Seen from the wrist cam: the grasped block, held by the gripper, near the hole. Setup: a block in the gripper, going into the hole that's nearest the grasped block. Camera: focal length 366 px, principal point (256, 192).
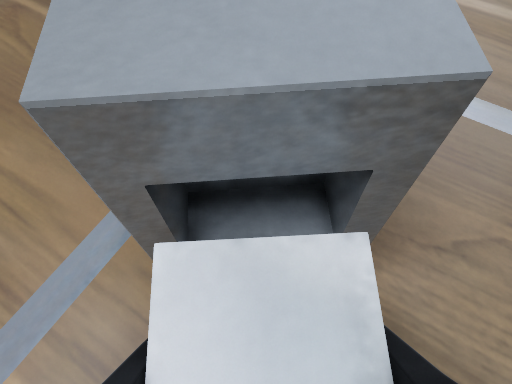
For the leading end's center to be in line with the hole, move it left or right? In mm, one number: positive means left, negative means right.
-0.3
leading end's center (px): (262, 257)
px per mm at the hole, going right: 3.2
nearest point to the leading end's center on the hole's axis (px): (262, 252)
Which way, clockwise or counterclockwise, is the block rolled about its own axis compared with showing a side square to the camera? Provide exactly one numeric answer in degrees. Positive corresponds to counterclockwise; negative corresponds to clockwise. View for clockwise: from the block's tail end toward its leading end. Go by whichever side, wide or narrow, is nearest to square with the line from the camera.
0.4
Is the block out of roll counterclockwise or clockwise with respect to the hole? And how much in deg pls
counterclockwise, 1.2 degrees
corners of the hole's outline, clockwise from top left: (143, 185), (374, 169), (336, 247), (186, 258)
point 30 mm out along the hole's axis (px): (268, 324)
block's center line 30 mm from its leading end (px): (267, 364)
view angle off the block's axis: 77.6 degrees
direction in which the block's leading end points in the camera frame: [-0.05, -0.92, 0.38]
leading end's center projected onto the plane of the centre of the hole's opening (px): (260, 229)
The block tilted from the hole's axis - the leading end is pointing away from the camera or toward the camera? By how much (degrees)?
toward, 6.2 degrees
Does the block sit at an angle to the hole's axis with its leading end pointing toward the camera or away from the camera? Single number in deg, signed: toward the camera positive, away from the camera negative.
6.2
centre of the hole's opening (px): (260, 223)
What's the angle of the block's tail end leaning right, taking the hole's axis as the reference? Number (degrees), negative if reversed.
-1.5
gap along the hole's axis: 9.5 mm
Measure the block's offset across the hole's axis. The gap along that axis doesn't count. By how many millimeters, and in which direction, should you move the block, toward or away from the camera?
5.0 mm toward the camera
